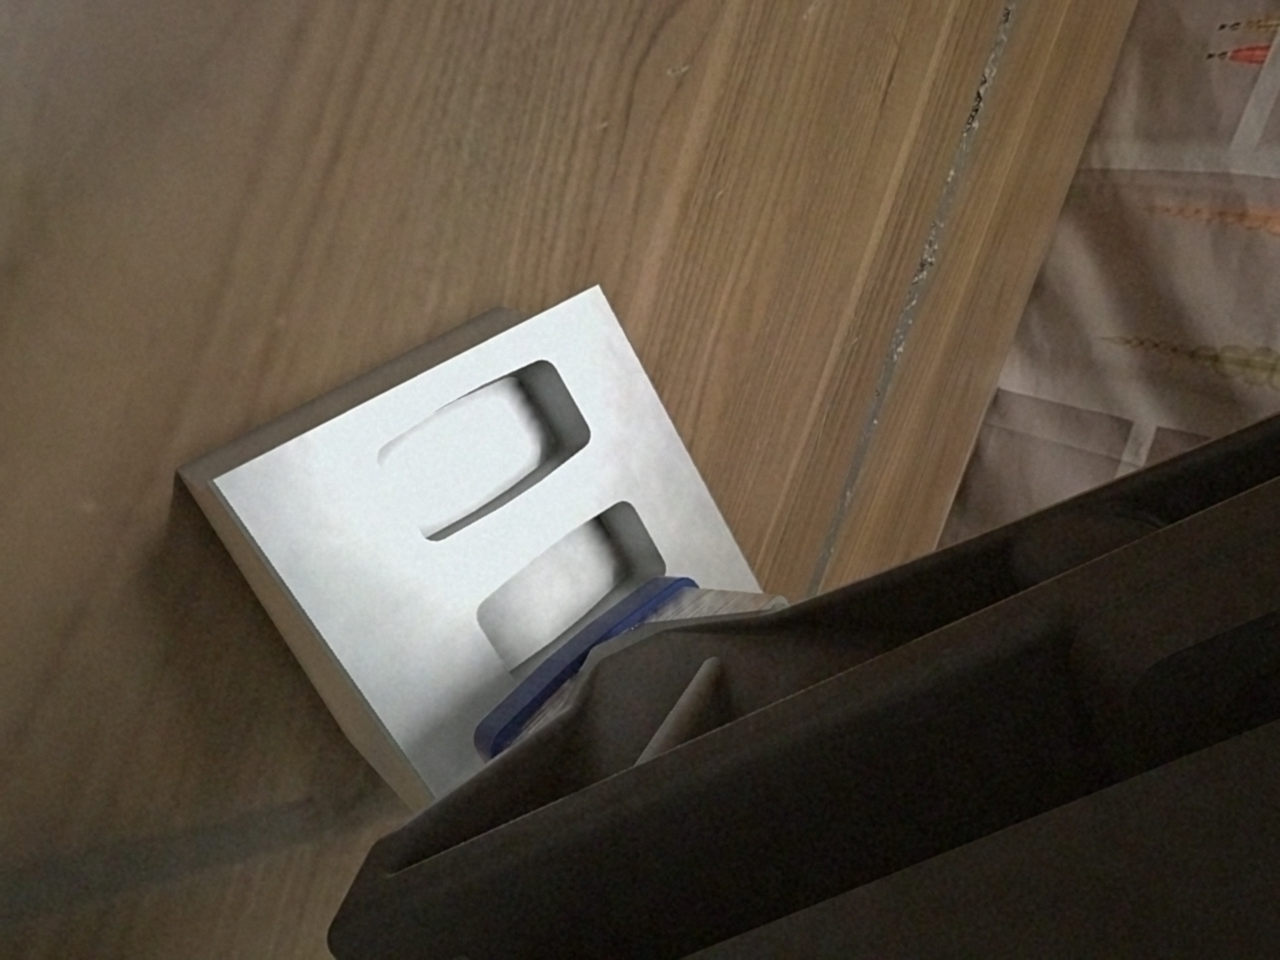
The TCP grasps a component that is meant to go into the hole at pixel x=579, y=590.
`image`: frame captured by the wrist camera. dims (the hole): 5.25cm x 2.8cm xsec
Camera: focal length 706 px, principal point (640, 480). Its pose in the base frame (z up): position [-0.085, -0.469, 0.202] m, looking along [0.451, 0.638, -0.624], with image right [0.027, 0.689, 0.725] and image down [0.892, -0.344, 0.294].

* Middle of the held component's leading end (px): (599, 691)
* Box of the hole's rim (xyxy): [466, 491, 673, 700]
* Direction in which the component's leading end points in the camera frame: [-0.52, 0.08, 0.85]
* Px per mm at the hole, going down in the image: 3.9
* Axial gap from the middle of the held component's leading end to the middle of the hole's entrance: 35.8 mm
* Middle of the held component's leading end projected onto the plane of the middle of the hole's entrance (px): (528, 668)
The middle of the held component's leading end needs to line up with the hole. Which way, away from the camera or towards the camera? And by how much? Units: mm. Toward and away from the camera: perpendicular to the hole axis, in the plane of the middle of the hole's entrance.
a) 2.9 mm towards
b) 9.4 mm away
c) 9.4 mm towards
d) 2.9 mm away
b
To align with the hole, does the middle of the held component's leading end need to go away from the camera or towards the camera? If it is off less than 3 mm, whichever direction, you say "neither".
Away
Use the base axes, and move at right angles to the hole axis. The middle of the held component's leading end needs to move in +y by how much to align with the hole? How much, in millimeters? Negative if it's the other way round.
20.1
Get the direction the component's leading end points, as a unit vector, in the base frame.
[0.44, 0.15, -0.88]
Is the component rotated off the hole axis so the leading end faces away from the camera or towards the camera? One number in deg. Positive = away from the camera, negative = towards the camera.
1
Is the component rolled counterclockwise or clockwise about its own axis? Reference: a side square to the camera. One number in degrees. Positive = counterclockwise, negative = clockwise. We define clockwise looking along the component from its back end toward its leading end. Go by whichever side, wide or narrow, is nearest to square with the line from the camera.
-33
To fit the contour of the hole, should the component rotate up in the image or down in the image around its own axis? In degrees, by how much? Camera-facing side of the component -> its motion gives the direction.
0 degrees
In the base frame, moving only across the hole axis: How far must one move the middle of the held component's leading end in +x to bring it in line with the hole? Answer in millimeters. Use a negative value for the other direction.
-11.3
